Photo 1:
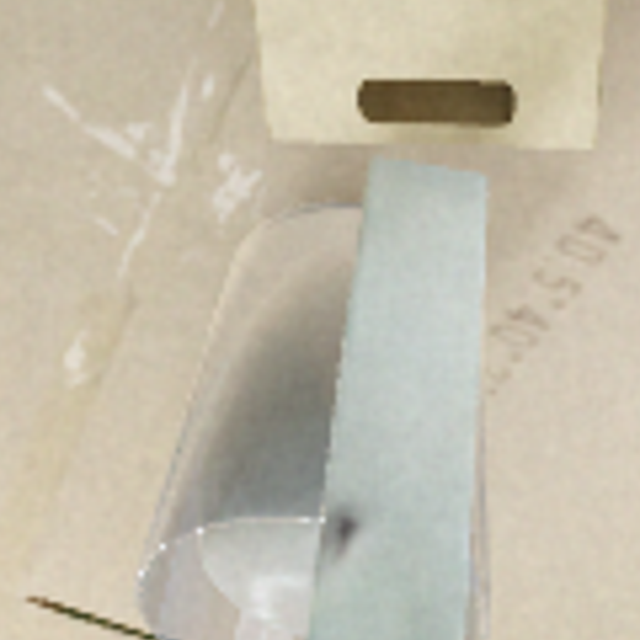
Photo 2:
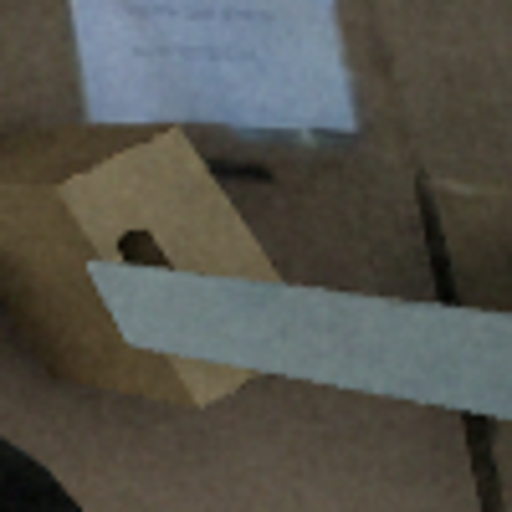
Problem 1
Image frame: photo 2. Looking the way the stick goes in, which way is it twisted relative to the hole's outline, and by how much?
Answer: Clockwise, 7°
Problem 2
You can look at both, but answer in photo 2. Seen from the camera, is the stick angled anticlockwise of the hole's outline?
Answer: No
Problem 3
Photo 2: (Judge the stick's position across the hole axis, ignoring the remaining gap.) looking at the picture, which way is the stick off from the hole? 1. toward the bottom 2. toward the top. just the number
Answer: 1
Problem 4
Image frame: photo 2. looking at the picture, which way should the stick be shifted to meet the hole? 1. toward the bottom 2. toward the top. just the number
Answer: 2
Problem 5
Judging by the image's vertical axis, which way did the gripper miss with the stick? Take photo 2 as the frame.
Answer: Down
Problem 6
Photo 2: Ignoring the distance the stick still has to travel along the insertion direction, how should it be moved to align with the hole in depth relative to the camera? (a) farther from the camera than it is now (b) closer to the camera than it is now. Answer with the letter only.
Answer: a
